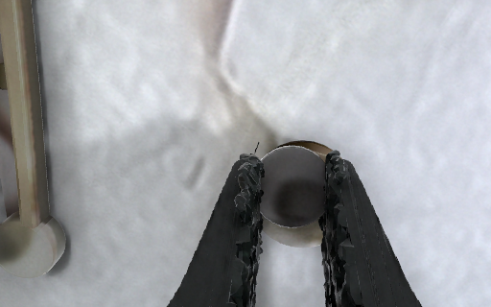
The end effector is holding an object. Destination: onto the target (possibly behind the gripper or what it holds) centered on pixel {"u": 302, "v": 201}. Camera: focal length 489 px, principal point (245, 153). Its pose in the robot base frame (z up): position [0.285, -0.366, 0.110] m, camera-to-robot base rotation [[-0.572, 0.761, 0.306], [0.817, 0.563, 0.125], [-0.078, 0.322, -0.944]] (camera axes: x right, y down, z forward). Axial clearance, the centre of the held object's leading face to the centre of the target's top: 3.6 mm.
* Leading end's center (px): (291, 184)
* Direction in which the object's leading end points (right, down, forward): [0.08, -0.08, 0.99]
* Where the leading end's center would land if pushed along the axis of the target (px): (291, 178)
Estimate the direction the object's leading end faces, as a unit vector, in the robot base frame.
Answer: [0.20, 0.14, -0.97]
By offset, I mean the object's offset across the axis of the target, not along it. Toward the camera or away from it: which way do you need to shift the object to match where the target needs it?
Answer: Away
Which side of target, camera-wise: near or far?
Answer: Near.
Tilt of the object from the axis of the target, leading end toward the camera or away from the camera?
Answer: Away
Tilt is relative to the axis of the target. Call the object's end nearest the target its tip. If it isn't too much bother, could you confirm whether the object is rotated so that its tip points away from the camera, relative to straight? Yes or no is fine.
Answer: Yes
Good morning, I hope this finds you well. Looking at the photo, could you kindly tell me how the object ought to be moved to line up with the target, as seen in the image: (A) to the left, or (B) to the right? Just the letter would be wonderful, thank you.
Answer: B
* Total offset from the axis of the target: 6 mm
